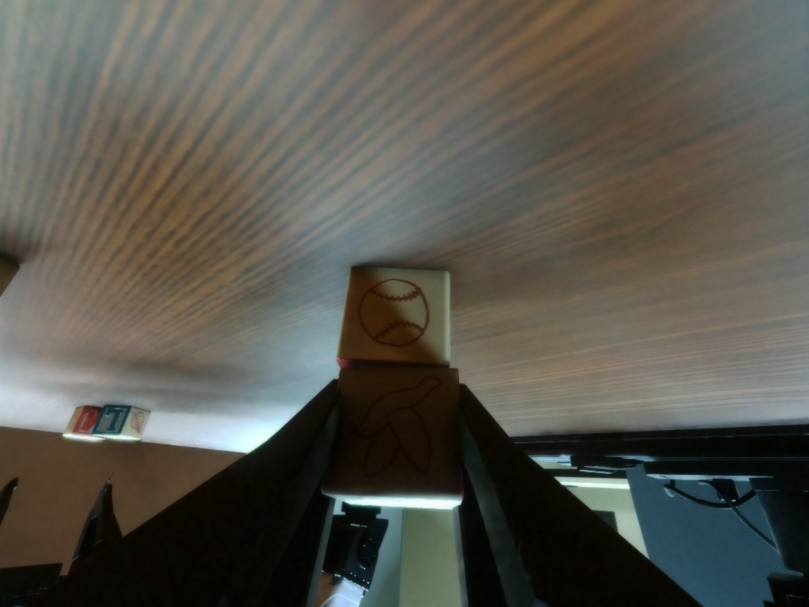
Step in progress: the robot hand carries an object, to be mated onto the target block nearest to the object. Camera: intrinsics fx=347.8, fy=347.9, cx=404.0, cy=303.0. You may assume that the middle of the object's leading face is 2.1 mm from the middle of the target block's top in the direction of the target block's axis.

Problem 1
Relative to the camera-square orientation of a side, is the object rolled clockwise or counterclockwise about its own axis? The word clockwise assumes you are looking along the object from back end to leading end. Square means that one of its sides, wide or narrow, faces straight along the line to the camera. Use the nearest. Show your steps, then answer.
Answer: Across its leading end, its midline runs from [352, 385] to [457, 386]
Square to the camera, that would run from [351, 383] to [456, 389]
So it's rolled about 7° counterclockwise
So: Counterclockwise

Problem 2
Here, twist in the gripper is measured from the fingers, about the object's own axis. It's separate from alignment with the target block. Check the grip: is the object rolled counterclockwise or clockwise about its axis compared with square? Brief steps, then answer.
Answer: Across its leading end, its midline runs from [352, 385] to [457, 386]
Square in the fingers, that would run from [351, 383] to [456, 389]
So it's rolled about 7° counterclockwise
So: Counterclockwise

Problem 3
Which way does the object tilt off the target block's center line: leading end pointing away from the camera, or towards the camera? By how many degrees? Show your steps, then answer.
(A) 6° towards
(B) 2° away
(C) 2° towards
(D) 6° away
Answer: If it were straight, the object would be seen about 76° from end-on
It's seen about 70° from end-on
Its back end leans 76 - 70 = 6° towards the camera, so its leading end points away from the camera
So: D

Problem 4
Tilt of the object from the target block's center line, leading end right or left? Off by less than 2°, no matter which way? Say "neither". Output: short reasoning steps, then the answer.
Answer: Leading end at [404, 386]
20 mm back along its center line: [400, 460]
If it were straight, that would be at [399, 461]
The difference has a component of 0.1 px right
At about 3.83 px/mm, that's 0.1 / 3.83 = 0.0 mm
Its back end leans asin(0.0 / 20) = 0° that way
So: neither

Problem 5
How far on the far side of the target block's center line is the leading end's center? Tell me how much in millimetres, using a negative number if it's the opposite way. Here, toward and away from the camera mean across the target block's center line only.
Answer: -0.1

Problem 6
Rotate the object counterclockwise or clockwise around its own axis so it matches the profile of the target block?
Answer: Clockwise

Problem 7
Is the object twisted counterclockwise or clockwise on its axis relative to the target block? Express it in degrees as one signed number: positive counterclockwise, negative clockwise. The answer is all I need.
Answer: 6

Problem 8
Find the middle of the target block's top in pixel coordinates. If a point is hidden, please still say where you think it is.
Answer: [393, 378]

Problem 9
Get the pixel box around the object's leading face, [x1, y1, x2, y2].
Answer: [339, 364, 458, 403]

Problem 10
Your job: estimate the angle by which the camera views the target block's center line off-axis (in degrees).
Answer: 75

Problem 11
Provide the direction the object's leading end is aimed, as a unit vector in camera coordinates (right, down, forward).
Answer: [0.05, -0.83, 0.55]

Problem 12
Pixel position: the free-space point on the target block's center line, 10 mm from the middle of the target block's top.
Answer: [391, 413]

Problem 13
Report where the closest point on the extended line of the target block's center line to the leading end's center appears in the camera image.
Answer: [393, 385]

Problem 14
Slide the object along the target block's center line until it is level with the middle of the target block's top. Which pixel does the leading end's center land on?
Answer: [404, 378]

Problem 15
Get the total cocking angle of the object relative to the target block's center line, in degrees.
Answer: 6
